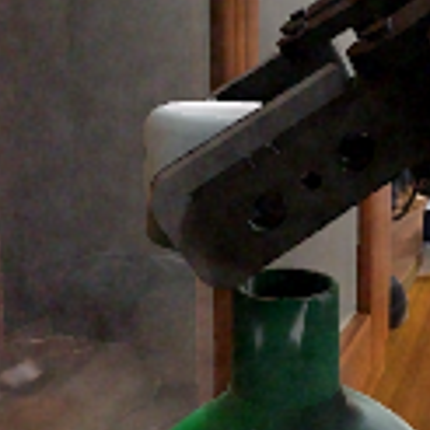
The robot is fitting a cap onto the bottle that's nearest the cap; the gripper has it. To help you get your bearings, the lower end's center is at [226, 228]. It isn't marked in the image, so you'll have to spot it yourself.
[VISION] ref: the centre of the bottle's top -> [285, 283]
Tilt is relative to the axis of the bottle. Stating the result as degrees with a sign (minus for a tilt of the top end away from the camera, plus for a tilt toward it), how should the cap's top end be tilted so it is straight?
-4.6°
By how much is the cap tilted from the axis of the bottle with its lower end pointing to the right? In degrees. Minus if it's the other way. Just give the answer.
-2.3
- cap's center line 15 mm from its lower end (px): [228, 154]
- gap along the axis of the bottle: 12 mm
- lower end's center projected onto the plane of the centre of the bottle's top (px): [227, 289]
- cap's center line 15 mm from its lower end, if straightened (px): [225, 153]
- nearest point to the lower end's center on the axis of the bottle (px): [285, 224]
